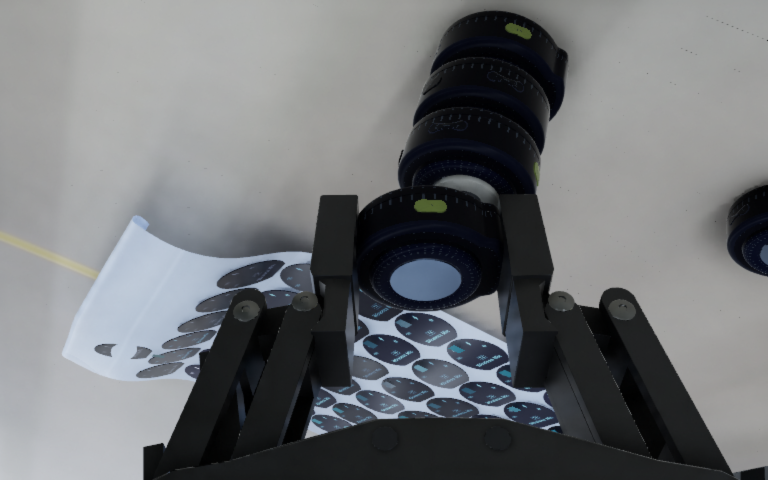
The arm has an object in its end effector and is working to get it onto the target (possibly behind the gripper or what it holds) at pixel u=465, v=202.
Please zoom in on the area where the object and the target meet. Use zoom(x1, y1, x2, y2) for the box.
zoom(330, 160, 550, 380)
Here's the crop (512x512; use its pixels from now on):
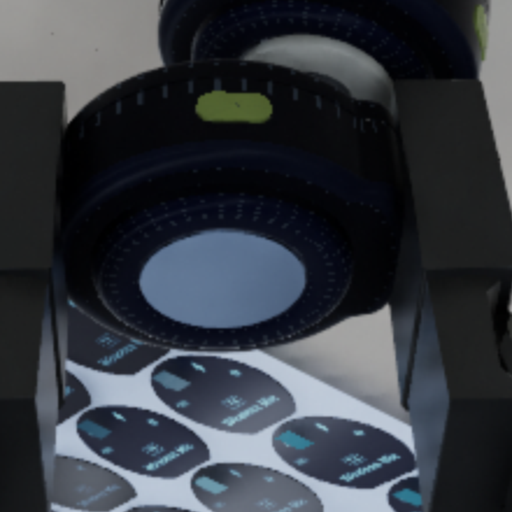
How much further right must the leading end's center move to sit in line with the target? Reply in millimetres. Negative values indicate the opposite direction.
5.7
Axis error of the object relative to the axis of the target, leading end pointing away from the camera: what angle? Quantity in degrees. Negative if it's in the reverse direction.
6
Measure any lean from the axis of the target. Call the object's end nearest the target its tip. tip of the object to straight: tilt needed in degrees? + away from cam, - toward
-6°
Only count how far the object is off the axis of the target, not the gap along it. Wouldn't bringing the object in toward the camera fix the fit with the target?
Yes
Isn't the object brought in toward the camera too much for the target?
No
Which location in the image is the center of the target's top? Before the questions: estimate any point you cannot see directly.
[314, 98]
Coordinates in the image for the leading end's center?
[229, 168]
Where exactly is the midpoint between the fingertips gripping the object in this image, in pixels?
[229, 177]
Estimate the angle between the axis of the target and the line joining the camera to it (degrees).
53
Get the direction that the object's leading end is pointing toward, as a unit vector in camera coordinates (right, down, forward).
[0.01, -0.78, 0.62]
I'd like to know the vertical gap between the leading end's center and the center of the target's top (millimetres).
7.5
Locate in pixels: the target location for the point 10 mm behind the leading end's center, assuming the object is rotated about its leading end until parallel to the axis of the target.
[203, 263]
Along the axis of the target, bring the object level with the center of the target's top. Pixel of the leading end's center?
[247, 102]
